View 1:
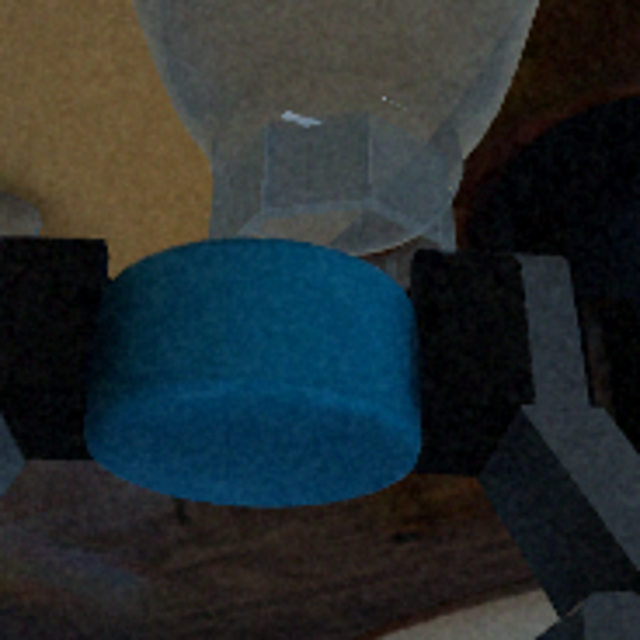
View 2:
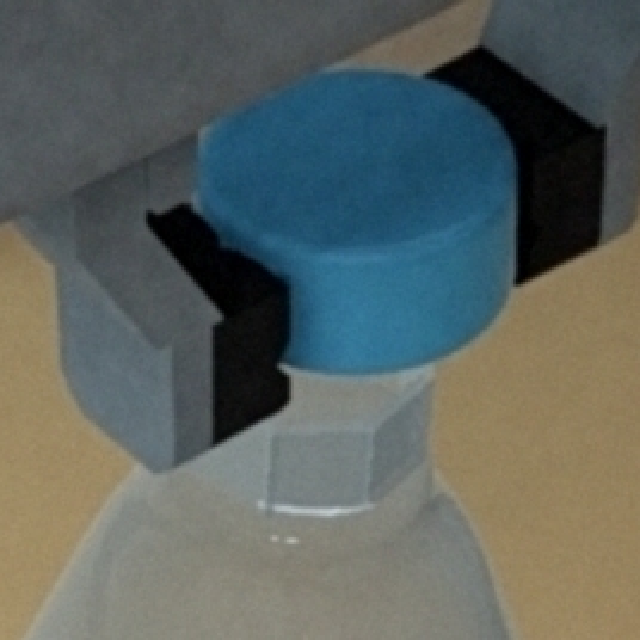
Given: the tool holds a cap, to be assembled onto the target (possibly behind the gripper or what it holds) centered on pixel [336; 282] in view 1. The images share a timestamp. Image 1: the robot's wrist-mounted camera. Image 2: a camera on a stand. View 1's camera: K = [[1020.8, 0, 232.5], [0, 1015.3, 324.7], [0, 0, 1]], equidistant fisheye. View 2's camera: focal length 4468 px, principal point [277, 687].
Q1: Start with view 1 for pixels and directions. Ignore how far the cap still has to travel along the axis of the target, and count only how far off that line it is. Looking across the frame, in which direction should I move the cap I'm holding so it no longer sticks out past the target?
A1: To the right.
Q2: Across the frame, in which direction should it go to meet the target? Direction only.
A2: right
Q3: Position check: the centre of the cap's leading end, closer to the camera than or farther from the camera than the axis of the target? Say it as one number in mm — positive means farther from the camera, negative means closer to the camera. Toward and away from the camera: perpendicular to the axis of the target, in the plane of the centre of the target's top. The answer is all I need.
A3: 1.7
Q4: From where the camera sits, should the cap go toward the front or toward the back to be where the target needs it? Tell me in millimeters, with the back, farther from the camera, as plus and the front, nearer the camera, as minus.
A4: -1.7 mm
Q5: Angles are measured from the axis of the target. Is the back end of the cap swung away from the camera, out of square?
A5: Yes
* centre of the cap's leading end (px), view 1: [257, 316]
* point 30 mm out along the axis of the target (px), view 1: [332, 573]
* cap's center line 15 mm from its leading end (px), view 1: [251, 461]
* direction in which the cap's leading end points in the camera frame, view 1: [0.05, -0.89, 0.46]
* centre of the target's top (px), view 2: [307, 347]
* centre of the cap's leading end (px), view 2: [356, 281]
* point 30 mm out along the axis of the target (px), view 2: [326, 109]
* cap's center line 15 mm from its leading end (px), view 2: [354, 156]
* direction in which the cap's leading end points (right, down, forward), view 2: [0.02, 0.73, 0.68]
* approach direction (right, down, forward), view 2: [-0.06, 0.68, 0.74]
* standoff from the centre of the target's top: 3.2 mm
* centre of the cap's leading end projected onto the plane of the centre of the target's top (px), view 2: [354, 306]
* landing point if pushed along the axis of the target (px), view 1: [259, 290]
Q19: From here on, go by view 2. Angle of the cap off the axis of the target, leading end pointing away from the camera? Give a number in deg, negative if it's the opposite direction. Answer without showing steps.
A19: -4
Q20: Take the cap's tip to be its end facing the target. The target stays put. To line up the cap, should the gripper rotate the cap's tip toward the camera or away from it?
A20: Rotate the tip 4° away from the camera.
